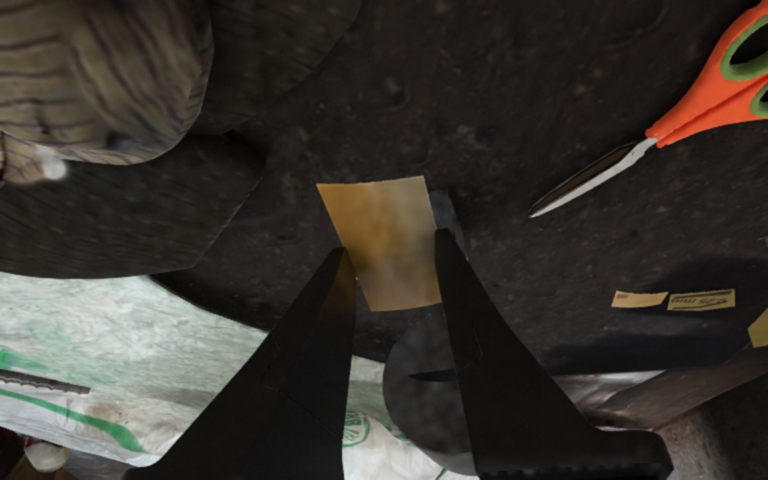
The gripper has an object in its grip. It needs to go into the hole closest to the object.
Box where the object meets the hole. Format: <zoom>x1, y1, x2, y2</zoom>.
<zoom>290, 40, 650, 400</zoom>
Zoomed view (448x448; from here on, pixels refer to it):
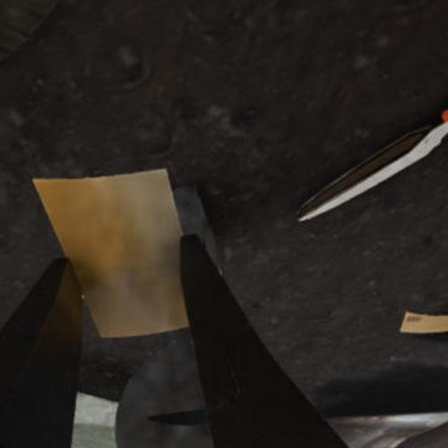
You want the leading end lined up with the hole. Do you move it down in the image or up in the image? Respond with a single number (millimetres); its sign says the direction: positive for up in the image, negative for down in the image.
-15.5
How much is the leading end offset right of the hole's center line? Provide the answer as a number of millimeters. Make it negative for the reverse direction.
-6.9
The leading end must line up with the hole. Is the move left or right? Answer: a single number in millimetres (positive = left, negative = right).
-6.9
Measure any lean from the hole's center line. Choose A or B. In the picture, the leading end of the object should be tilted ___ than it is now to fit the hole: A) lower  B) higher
B
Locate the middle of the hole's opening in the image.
[202, 416]
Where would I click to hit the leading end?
[152, 333]
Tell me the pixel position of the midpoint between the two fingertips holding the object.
[131, 252]
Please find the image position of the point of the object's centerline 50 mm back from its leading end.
[85, 168]
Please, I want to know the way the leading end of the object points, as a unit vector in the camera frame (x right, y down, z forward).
[0.32, 0.78, 0.54]
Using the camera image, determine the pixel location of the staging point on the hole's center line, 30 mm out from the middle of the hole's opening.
[173, 371]
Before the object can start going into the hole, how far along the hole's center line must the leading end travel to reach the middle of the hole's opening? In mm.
21.3 mm
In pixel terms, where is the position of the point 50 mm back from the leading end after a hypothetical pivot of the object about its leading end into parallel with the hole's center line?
[80, 217]
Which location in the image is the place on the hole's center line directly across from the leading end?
[182, 386]
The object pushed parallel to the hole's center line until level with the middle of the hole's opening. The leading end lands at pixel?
[173, 367]
